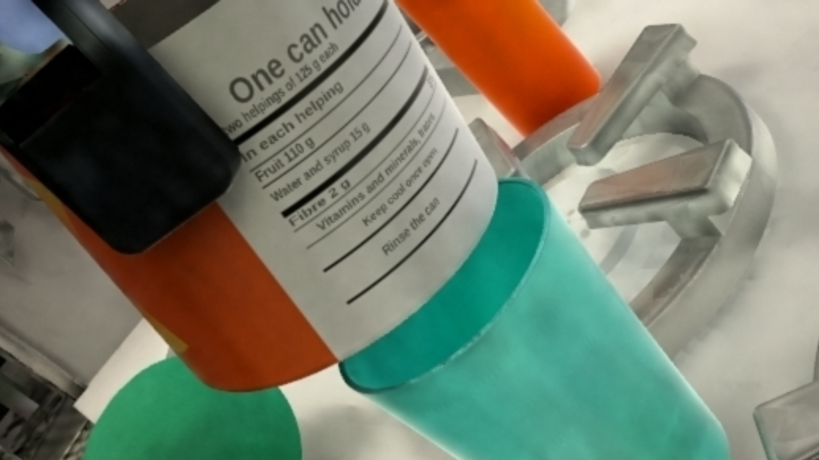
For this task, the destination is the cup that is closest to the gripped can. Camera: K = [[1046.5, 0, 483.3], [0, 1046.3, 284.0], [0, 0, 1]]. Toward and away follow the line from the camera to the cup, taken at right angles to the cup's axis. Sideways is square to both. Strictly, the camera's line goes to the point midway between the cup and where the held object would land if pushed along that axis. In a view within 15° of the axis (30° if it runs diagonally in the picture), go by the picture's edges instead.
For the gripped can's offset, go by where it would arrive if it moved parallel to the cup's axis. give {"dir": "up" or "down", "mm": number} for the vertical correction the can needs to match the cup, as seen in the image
{"dir": "up", "mm": 9.8}

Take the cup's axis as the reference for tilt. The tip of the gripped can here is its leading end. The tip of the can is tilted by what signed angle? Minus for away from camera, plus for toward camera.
-2°

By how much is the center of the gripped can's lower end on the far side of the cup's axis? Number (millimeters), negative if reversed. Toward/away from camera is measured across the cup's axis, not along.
12.5

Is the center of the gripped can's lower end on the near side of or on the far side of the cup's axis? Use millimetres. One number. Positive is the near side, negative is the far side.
-12.5
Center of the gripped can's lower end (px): (343, 266)
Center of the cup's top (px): (437, 279)
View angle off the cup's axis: 64°
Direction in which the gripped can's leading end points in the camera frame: [0.47, 0.74, 0.48]
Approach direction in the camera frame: [0.63, 0.62, 0.47]
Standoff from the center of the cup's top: 9.6 mm
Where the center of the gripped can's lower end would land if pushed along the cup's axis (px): (379, 298)
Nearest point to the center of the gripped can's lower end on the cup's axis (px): (401, 244)
